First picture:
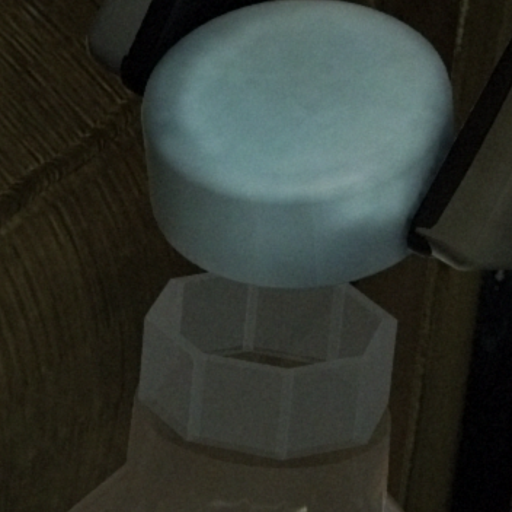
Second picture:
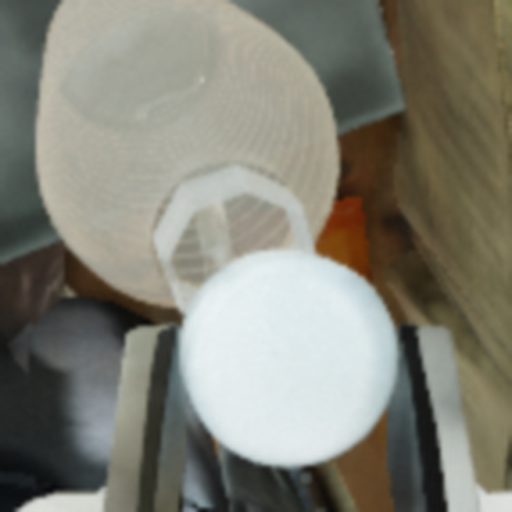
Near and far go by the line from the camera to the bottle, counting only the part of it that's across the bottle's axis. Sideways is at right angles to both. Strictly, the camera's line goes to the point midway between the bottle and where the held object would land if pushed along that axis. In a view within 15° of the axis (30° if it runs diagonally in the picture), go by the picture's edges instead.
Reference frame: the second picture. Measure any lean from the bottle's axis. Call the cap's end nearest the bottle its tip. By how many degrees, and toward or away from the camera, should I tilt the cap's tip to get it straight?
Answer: 18 degrees, toward the camera.

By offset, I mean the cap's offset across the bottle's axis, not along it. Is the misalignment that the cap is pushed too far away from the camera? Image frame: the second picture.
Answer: Yes

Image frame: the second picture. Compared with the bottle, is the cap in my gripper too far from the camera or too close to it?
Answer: It's too far from the camera.

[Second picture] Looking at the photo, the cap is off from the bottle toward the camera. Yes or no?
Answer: No
